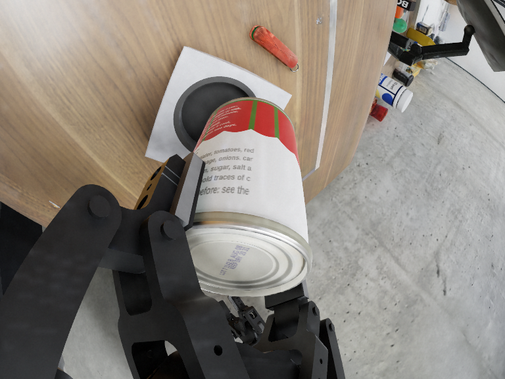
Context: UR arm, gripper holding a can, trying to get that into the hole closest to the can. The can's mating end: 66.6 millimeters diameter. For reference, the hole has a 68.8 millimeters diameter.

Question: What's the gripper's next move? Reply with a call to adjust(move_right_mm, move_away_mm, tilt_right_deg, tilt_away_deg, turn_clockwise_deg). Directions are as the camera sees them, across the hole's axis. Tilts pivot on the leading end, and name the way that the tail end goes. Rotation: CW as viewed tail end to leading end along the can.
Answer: adjust(-22.2, -6.8, 13, -8, 0)
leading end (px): [249, 139]
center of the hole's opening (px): [217, 120]
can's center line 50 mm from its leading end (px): [242, 186]
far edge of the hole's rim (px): [225, 154]
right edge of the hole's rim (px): [256, 113]
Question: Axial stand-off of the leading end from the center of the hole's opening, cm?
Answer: Can't tell exactly from this far: roughly 2.90 to 5.10 cm. A closer look would help.
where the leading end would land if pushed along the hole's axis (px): [243, 122]
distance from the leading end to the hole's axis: 2.32 cm
